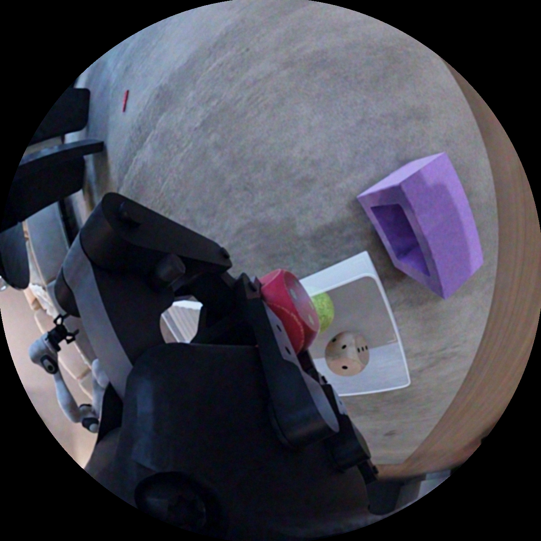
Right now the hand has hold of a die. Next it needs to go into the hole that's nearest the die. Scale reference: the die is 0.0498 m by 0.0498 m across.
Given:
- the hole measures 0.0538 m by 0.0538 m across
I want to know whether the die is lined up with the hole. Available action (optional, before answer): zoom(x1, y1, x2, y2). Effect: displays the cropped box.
zoom(251, 70, 541, 360)
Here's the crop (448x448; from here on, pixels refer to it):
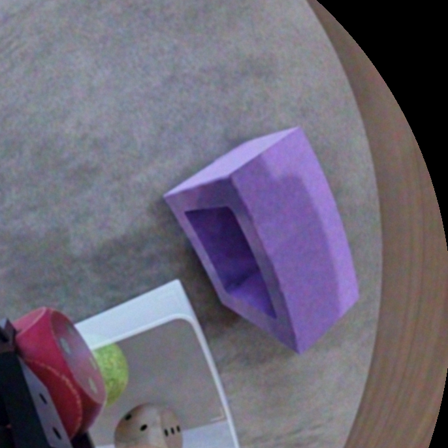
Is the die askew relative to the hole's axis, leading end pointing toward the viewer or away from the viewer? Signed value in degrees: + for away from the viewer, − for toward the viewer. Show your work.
Leading end at [81, 355]
20 mm back along its center line: [43, 375]
If it were straight, that would be at [43, 377]
The difference has a component of 0.4 px away from the viewer
At about 0.82 px/mm, that's 0.4 / 0.82 = 0.5 mm
Its tail end leans asin(0.5 / 20) = 1° that way, so its leading end points toward the viewer
So: -1
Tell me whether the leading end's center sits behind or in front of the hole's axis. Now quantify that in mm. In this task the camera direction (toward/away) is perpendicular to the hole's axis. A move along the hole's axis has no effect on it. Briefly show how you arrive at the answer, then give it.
Leading end at [81, 355], hole at [228, 258]
Gap along the axis ≈ 82.7 mm
Pushed straight in, it lands at [239, 250]
Its miss has a component of 13.2 px toward the viewer
Scale that way ≈ 0.79 px/mm
Offset = 13.2 / 0.79 = 16.7 mm
So: in front, 16.7 mm
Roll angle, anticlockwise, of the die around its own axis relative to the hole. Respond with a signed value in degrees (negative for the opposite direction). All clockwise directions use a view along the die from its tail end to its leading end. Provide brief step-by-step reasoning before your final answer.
Across its leading end, its midline runs from [49, 309] to [108, 396]
Matched to the hole, that would run from [49, 309] to [108, 395]
So it's rolled about 1° anticlockwise
So: 1
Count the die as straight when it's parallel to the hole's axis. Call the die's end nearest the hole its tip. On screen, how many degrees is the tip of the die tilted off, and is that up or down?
2°, down
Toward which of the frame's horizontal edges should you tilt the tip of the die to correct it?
Toward the top edge
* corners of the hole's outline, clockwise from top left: [182, 211], [229, 205], [278, 321], [225, 292]
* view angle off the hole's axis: 69°
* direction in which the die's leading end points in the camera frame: [0.80, -0.51, -0.32]
